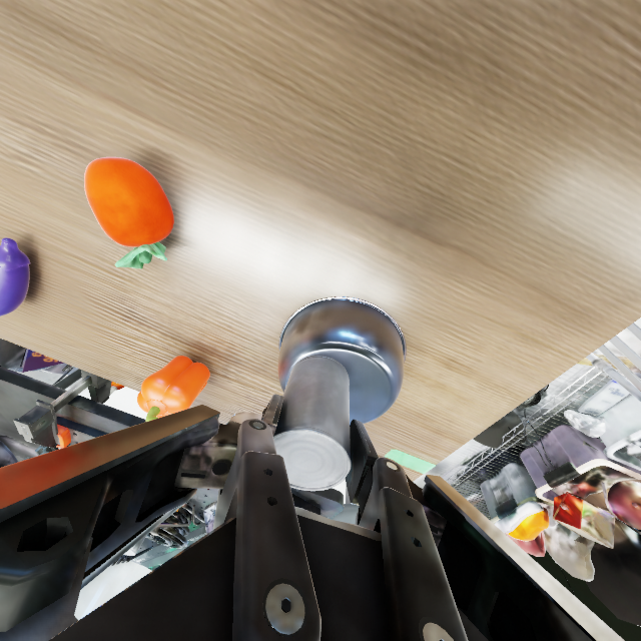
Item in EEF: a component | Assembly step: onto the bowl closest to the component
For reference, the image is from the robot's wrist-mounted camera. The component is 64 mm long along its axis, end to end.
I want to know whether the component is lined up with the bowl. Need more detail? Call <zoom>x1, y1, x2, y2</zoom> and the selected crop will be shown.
<zoom>170, 250, 470, 550</zoom>
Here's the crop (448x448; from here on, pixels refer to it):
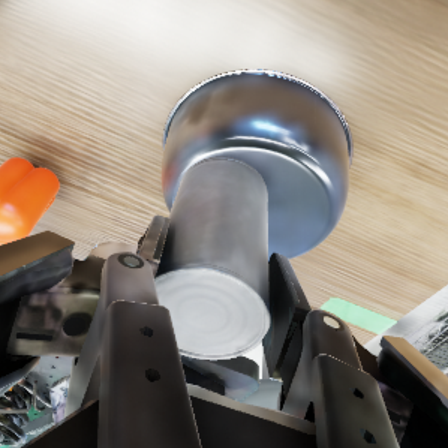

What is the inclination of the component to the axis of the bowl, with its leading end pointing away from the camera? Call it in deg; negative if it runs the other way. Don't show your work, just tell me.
6

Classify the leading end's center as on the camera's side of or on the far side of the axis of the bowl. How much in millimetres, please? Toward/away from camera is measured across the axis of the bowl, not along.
camera's side, 15.1 mm

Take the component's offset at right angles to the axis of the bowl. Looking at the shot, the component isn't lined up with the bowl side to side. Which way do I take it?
Right

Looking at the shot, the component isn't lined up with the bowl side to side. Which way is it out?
Left
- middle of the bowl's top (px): x=249, y=211
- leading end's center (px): x=223, y=193
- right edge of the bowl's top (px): x=332, y=223
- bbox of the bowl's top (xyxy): [170, 145, 334, 264]
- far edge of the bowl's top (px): x=241, y=263
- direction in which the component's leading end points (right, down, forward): [0.10, -0.40, 0.91]
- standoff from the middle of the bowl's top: 5.9 mm
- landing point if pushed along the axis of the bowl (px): x=224, y=185
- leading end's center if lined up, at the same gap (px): x=249, y=220
